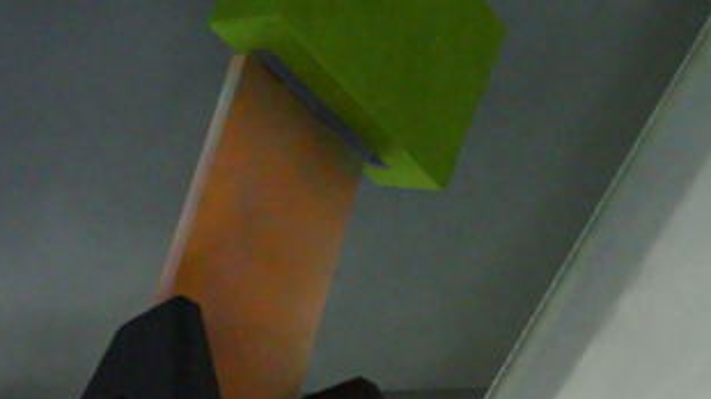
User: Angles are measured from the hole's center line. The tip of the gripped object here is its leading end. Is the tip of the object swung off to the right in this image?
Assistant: No.
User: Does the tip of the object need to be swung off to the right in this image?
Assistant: Yes.
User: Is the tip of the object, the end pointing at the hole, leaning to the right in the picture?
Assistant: No
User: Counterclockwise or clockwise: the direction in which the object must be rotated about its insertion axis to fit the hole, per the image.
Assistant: clockwise
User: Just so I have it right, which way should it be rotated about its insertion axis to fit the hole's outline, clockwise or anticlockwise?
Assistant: Clockwise
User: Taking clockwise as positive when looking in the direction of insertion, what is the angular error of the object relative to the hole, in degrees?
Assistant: -3°
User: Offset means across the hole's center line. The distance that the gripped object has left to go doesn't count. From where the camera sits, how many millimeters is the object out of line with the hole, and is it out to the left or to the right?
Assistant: 3.5 mm, to the left
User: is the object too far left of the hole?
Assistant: yes
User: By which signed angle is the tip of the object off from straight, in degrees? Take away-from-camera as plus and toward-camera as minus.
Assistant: +6°
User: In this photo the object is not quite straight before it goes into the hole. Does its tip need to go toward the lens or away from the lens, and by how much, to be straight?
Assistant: Toward the lens, 6°
